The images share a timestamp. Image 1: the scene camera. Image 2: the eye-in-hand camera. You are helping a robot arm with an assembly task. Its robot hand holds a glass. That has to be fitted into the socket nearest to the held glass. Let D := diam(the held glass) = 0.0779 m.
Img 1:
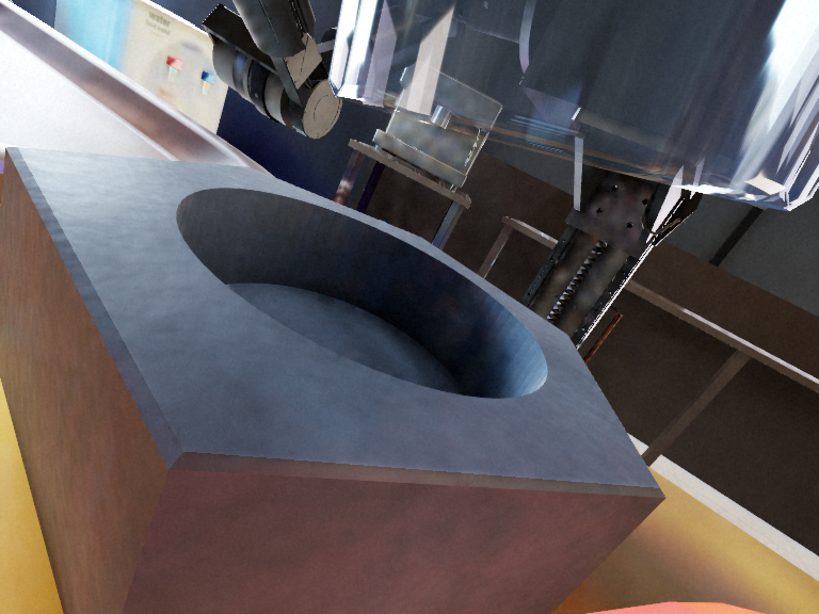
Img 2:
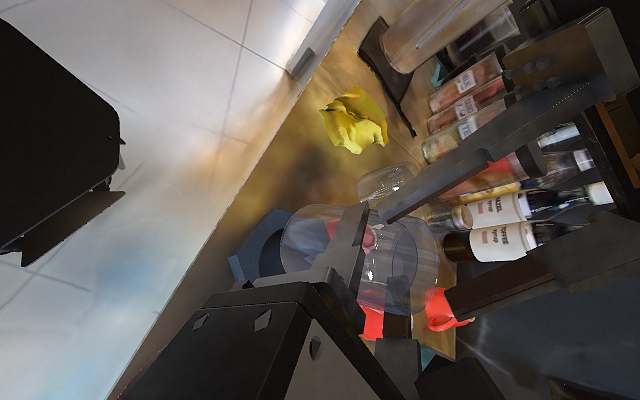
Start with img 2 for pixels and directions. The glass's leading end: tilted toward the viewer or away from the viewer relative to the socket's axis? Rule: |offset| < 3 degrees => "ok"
ok
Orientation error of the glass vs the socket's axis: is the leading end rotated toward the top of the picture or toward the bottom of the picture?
Up
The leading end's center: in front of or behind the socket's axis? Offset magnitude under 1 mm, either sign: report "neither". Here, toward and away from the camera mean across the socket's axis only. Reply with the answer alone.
Behind
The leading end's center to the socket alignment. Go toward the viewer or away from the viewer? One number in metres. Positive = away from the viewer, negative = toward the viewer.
-0.0052
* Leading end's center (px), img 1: (537, 149)
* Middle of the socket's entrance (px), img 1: (383, 271)
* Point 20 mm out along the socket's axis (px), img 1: (424, 187)
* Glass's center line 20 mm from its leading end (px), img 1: (581, 22)
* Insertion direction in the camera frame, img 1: [-0.44, 0.83, 0.34]
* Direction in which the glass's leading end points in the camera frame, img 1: [-0.23, 0.88, 0.41]
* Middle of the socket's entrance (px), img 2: (295, 263)
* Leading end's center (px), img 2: (315, 244)
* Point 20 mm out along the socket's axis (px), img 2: (305, 262)
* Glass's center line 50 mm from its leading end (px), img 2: (352, 252)
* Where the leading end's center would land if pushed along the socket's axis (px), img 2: (298, 247)
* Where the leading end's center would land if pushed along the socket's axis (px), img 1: (447, 307)
